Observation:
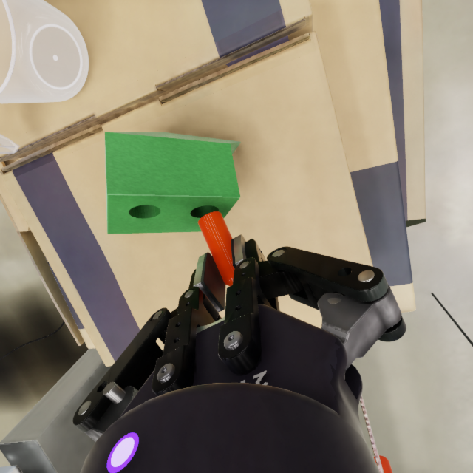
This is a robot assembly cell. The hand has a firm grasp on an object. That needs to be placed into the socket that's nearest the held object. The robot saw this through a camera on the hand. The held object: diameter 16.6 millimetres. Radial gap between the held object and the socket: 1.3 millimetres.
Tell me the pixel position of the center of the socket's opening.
[204, 212]

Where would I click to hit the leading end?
[209, 218]

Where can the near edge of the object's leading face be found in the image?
[208, 212]

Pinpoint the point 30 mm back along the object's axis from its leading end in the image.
[227, 258]

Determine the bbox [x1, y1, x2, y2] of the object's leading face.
[197, 211, 221, 224]

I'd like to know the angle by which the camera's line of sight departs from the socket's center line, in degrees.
66°

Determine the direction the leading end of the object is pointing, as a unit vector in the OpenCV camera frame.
[-0.40, -0.86, 0.31]

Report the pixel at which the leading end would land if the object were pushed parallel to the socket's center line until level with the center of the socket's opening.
[208, 209]

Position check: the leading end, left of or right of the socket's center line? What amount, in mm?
Right, 3 mm

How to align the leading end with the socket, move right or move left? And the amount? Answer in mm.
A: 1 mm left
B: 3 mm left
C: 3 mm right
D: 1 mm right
B

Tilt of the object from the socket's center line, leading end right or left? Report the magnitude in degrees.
Left, 14°

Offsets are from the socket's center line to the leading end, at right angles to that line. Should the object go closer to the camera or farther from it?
Farther

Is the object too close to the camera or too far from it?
Too close

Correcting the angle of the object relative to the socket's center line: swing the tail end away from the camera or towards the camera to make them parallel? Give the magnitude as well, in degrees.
Away, 1°
